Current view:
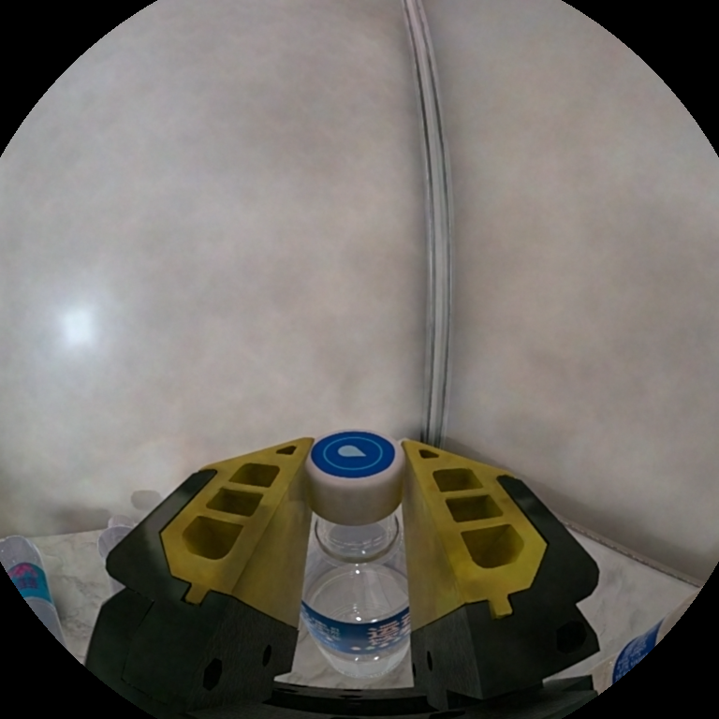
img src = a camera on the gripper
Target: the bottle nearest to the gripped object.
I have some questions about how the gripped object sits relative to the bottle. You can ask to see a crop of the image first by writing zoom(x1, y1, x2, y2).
zoom(270, 430, 420, 580)
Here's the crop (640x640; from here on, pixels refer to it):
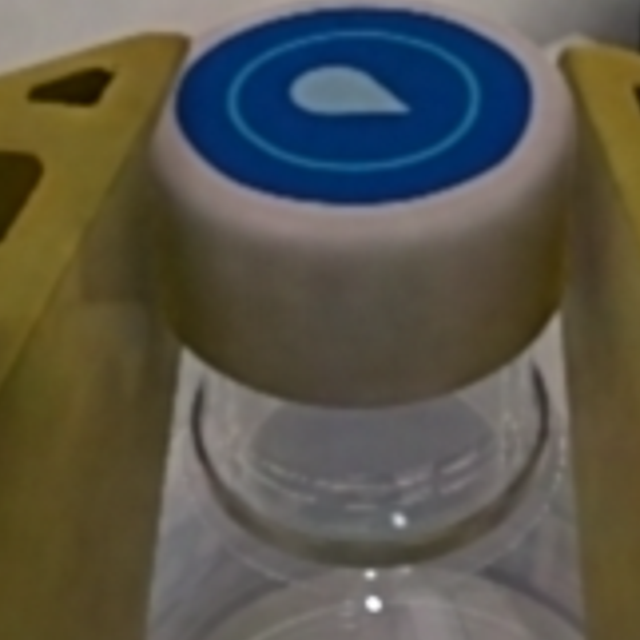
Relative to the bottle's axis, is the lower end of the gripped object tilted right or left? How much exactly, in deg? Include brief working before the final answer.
Lower end at x=359, y=259
10 mm back along its center line: x=355, y=155
If it were straight, that would be at x=353, y=156
The difference has a component of 2.1 px right
At about 14.31 px/mm, that's 2.1 / 14.31 = 0.1 mm
Its tail end leans asin(0.1 / 10) = 1° that way, so its lower end points left
Answer: Left, 1 deg
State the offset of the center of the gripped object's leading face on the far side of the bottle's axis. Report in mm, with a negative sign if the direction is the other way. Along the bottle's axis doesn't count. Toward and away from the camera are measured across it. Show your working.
Lower end at x=359, y=259, bottle at x=363, y=296
Gap along the axis ≈ 5.8 mm
Pushed straight on, it lands at x=362, y=312
Its miss has a component of 16.0 px closer to the camera
Scale that way ≈ 8.74 px/mm
Offset = 16.0 / 8.74 = 1.8 mm
Answer: -1.8
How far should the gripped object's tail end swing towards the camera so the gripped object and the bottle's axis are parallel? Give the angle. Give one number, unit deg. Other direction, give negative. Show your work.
Lower end at x=359, y=259
10 mm back along its center line: x=355, y=155
If it were straight, that would be at x=353, y=156
The difference has a component of 1.2 px farther from the camera
At about 8.57 px/mm, that's 1.2 / 8.57 = 0.1 mm
Its tail end leans asin(0.1 / 10) = 1° that way, so its lower end points closer to the camera
Answer: 1
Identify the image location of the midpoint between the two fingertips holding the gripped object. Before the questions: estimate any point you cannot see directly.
x=360, y=96
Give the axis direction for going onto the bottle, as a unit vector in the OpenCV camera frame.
[0.03, 0.96, 0.28]
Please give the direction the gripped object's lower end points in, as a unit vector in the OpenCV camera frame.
[0.02, 0.96, 0.27]
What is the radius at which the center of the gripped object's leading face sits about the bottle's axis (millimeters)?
1.8 mm
